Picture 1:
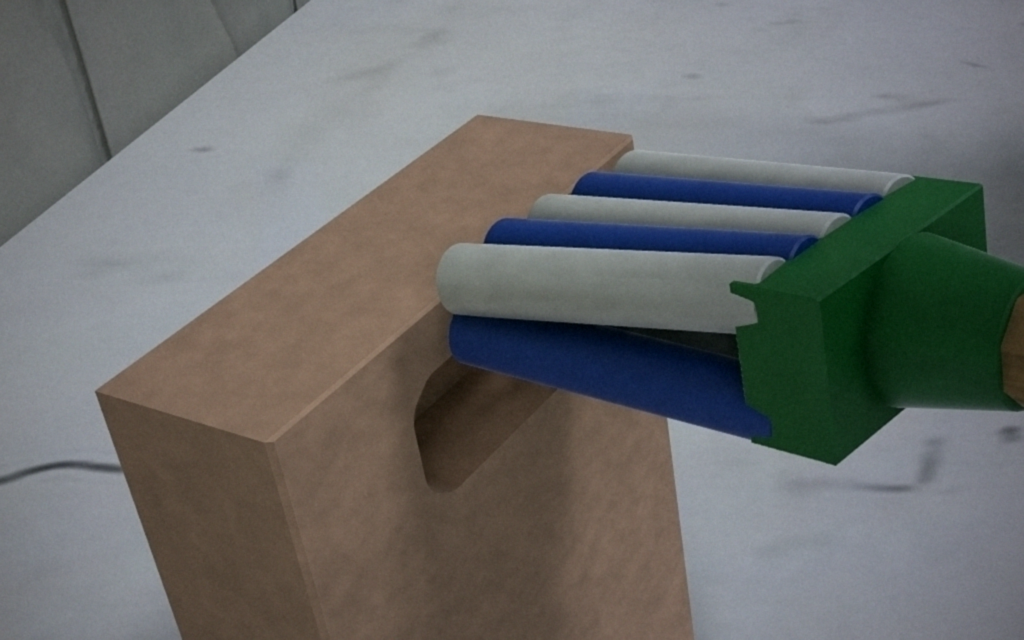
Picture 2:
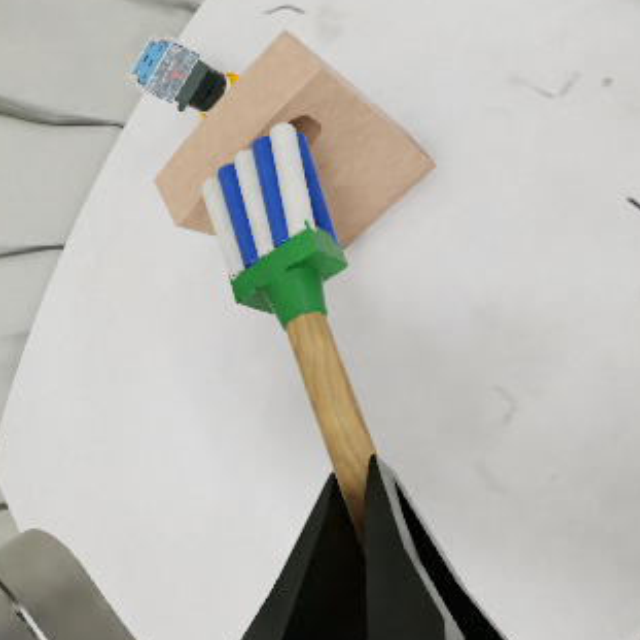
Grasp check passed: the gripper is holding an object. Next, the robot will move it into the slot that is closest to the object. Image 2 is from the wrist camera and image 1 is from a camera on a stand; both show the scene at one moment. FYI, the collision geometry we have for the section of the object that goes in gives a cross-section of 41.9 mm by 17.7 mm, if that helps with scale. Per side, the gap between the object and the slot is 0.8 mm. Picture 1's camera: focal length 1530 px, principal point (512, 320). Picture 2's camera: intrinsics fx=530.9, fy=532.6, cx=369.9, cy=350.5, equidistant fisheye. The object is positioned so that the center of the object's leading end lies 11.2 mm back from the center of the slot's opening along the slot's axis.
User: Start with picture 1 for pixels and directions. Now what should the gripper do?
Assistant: Swing the object's rear end 11 degrees to the far side, pivoting on its leading end. Roll it 4 degrees counterclockwise, as seen from its rear end. Move the object 1.68 cm toward the bottom of the picture and 1.39 cm to the far side. Then push it straight in.
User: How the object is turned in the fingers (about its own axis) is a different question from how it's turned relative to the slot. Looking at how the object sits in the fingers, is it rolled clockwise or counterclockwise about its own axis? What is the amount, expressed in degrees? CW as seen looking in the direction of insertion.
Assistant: clockwise, 1 degree
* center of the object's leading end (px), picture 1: (551, 251)
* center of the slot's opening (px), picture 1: (510, 369)
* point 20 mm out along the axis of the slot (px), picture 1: (632, 399)
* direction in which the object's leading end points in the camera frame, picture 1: [-0.70, -0.17, 0.69]
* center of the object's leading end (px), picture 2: (251, 161)
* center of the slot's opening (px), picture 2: (276, 158)
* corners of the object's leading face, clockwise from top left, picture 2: (195, 186), (284, 116), (309, 137), (224, 201)
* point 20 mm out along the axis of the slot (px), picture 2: (299, 190)
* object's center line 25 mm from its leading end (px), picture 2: (268, 214)
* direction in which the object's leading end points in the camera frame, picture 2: [-0.35, -0.88, 0.31]
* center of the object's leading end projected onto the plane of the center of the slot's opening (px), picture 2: (239, 142)
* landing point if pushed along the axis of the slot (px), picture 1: (481, 238)
